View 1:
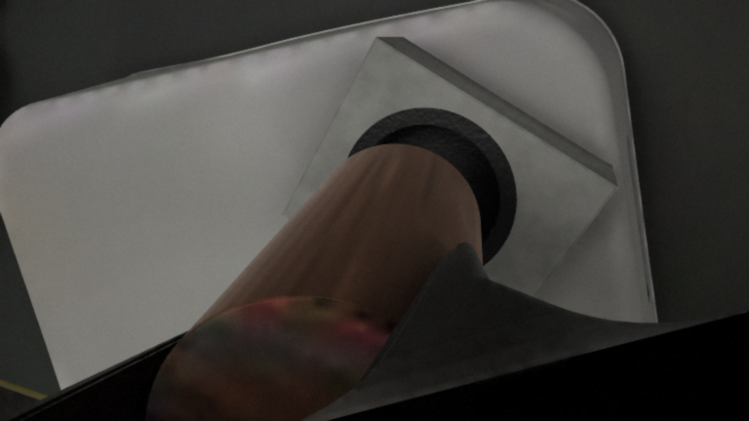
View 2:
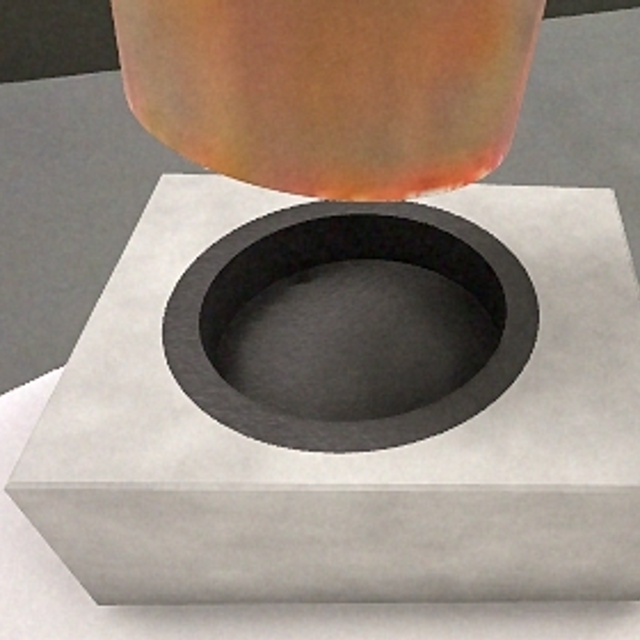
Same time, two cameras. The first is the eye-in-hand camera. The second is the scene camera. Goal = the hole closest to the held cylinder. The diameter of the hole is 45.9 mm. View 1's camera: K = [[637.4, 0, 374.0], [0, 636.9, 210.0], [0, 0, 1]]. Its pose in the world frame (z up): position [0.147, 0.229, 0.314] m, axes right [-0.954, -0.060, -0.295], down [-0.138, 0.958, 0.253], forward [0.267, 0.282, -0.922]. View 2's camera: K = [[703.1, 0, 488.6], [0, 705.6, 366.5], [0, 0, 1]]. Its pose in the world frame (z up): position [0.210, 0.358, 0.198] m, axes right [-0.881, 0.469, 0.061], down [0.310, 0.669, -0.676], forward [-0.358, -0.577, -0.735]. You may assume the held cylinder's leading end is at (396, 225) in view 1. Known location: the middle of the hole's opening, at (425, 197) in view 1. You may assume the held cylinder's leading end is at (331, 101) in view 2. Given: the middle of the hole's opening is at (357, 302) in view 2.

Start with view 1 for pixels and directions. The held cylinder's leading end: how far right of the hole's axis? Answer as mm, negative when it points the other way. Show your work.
Leading end at (396, 225), hole at (425, 197)
Gap along the axis ≈ 32.2 mm
Pushed straight in, it lands at (423, 196)
Its miss has a component of 1.6 px left
Scale that way ≈ 3.14 px/mm
Offset = 1.6 / 3.14 = 0.5 mm
Answer: -0.5

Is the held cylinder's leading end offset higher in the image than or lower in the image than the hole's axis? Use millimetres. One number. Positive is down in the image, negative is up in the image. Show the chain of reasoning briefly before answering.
Leading end at (396, 225), hole at (425, 197)
Gap along the axis ≈ 32.2 mm
Pushed straight in, it lands at (423, 196)
Its miss has a component of 0.9 px up in the image
Scale that way ≈ 3.1 px/mm
Offset = 0.9 / 3.1 = 0.3 mm
Answer: -0.3

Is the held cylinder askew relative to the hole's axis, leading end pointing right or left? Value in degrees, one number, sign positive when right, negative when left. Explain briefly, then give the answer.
Leading end at (396, 225)
50 mm back along its center line: (368, 304)
If it were straight, that would be at (328, 295)
The difference has a component of 38.3 px right
At about 4.94 px/mm, that's 38.3 / 4.94 = 7.8 mm
Its back end leans asin(7.8 / 50) = 9° that way, so its leading end points left
Answer: -9

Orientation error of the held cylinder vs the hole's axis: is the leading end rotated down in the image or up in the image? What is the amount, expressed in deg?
up, 1 deg

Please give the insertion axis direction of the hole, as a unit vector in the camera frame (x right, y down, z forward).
[0.29, -0.25, 0.92]

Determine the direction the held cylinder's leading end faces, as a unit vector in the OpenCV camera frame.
[0.14, -0.28, 0.95]

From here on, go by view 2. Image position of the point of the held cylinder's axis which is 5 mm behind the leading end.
(333, 59)

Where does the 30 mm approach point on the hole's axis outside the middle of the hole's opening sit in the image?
(338, 118)

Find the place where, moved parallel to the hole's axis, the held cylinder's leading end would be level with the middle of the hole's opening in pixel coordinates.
(353, 302)

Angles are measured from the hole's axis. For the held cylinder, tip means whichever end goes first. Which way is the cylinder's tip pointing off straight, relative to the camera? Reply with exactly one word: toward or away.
toward

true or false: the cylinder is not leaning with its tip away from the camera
true
